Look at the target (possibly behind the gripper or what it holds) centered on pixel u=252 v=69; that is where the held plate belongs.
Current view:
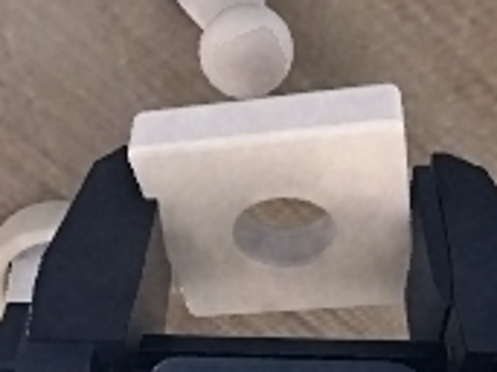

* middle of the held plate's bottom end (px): [283, 191]
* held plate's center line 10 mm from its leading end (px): [282, 233]
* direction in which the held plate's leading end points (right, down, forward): [0.07, -0.74, 0.66]
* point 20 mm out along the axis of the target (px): [268, 113]
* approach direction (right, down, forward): [-0.10, -0.55, 0.83]
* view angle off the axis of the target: 25°
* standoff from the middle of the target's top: 32.2 mm
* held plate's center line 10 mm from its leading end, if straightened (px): [293, 222]
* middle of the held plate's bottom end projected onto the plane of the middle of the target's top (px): [255, 111]

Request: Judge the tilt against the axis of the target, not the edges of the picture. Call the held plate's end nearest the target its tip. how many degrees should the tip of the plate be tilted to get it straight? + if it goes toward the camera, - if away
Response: -11°

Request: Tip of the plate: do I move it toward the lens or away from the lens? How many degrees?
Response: Away from the lens, 11°

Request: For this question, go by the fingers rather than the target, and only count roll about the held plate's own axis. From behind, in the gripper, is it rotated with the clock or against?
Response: against

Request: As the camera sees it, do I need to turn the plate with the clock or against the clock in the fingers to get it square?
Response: with

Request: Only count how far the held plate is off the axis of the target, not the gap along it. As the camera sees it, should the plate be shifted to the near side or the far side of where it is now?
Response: the near side

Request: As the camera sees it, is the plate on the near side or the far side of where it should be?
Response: the far side

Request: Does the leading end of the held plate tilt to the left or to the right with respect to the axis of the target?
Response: right

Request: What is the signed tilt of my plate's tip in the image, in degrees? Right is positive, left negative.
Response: 14°
